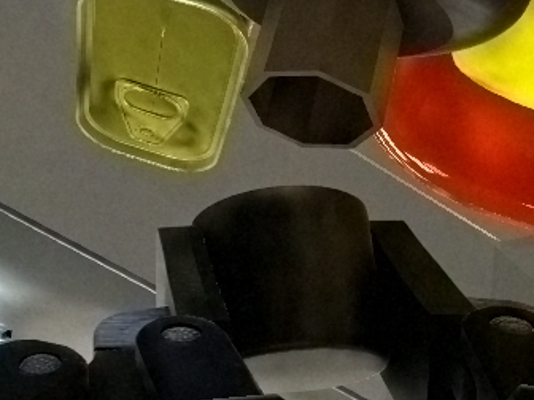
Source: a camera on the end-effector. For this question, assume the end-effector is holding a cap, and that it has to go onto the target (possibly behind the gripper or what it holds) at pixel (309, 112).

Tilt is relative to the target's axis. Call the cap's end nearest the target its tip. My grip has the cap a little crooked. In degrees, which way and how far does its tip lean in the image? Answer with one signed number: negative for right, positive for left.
20°

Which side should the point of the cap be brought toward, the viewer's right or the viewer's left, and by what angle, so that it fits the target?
The viewer's right, 20°

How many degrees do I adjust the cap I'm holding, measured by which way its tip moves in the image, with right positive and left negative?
20°

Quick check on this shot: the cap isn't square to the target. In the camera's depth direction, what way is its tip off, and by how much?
Toward the camera, 3°

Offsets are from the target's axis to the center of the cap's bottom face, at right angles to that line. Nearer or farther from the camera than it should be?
farther

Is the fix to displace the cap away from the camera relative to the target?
No

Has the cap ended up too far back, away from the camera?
Yes

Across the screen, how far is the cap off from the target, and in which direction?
1 mm to the left

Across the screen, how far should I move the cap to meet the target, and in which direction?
1 mm to the right
